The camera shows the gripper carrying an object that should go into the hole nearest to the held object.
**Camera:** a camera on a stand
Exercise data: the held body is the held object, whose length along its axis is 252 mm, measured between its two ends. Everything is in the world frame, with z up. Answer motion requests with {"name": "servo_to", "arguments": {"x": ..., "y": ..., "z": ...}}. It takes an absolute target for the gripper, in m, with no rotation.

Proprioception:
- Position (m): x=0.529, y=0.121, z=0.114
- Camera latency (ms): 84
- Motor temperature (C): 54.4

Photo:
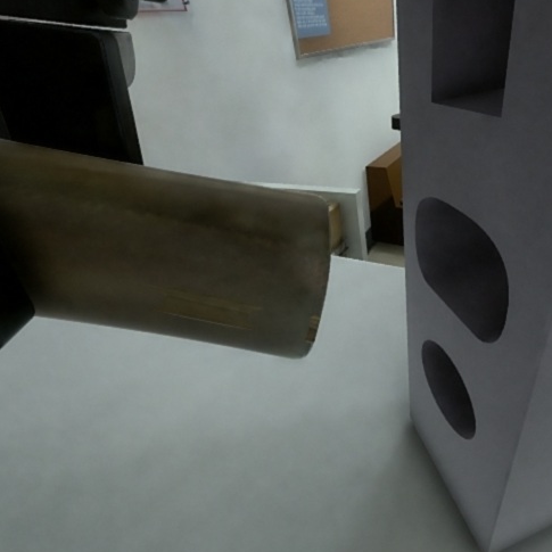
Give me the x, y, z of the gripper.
x=0.529, y=0.121, z=0.114
